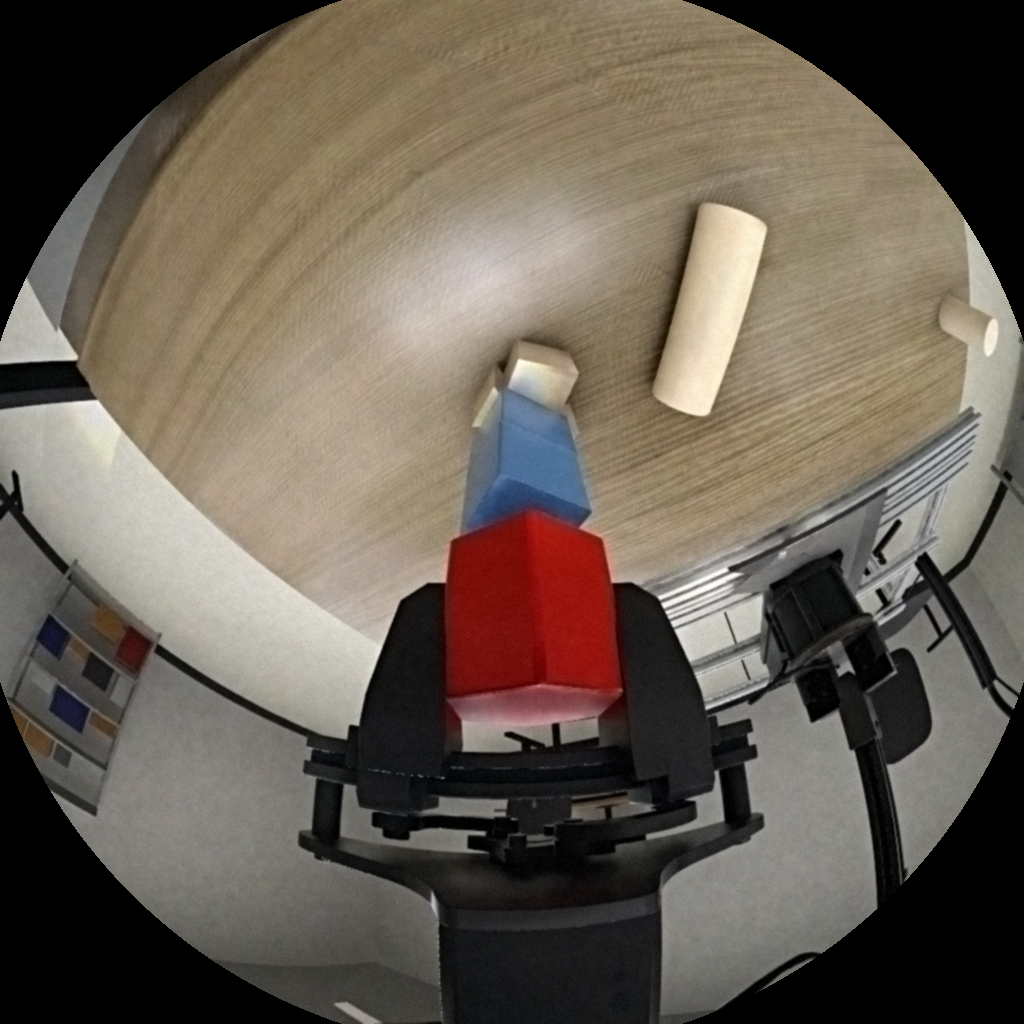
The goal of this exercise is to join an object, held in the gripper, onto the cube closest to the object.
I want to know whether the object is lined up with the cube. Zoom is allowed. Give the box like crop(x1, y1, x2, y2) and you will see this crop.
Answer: crop(260, 360, 690, 790)
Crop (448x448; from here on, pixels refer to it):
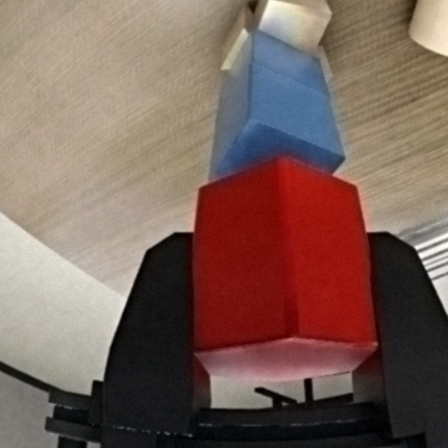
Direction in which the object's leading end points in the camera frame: [-0.01, -0.74, 0.67]
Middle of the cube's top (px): [274, 175]
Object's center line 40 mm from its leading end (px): [283, 363]
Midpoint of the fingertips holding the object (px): [279, 256]
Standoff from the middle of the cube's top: 11.9 mm
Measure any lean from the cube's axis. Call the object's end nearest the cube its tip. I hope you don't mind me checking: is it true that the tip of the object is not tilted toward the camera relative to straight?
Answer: No
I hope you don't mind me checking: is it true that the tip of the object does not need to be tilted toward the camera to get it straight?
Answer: Yes
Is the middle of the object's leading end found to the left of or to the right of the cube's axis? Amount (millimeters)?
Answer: Right, 0.4 mm
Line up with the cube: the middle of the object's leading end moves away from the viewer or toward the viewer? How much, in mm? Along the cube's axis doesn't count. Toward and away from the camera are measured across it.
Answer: Toward, 1.9 mm
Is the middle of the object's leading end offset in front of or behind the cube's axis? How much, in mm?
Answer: Behind, 1.9 mm
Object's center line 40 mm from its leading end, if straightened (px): [284, 357]
